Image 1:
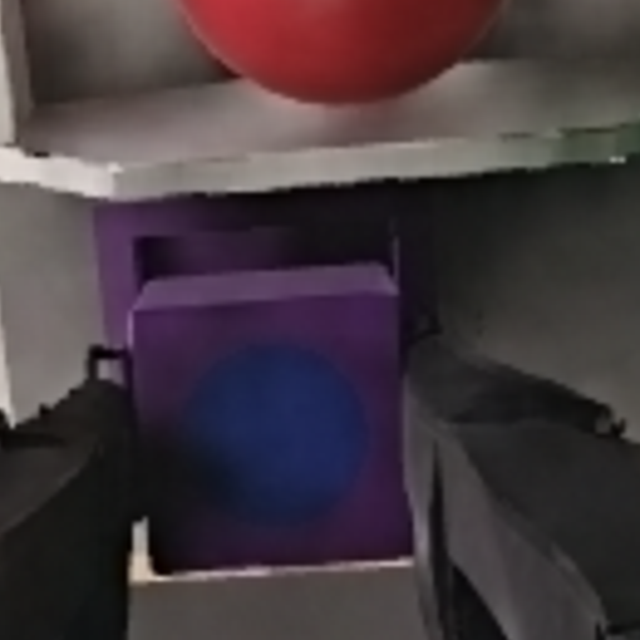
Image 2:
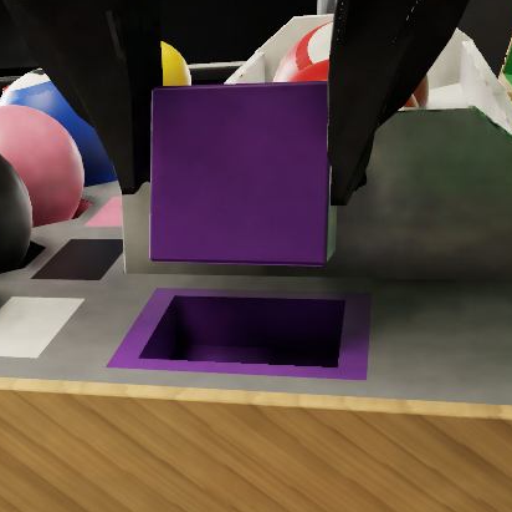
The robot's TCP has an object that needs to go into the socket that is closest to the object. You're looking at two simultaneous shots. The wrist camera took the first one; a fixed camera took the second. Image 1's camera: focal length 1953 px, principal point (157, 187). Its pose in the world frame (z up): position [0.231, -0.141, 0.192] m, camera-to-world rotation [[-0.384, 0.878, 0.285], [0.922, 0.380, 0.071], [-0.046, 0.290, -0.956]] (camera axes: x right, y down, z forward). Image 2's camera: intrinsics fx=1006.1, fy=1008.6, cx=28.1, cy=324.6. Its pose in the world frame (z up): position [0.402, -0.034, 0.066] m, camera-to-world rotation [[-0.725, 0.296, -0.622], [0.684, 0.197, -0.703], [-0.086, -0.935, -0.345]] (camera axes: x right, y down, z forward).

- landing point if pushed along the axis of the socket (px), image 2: (247, 327)

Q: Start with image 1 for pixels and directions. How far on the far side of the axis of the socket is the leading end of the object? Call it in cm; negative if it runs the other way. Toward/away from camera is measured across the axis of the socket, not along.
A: -0.02
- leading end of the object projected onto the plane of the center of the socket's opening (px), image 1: (272, 349)
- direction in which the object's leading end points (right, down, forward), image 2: [0.00, 0.99, 0.14]
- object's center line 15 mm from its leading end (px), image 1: (274, 419)
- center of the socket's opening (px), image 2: (246, 327)
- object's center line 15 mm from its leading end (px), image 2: (249, 144)
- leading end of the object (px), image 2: (246, 258)

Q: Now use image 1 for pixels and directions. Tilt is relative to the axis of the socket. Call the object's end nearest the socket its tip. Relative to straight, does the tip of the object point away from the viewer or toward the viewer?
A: away

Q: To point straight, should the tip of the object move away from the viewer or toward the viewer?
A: toward
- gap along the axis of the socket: 0.99 cm
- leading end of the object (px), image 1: (273, 389)
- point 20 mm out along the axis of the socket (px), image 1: (274, 436)
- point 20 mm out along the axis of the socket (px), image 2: (244, 184)
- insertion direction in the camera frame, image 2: [0.09, 0.93, 0.34]
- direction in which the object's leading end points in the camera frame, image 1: [0.06, -0.07, 1.00]
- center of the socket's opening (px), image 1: (271, 351)
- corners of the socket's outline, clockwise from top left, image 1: (130, 236), (398, 220), (409, 463), (151, 476)
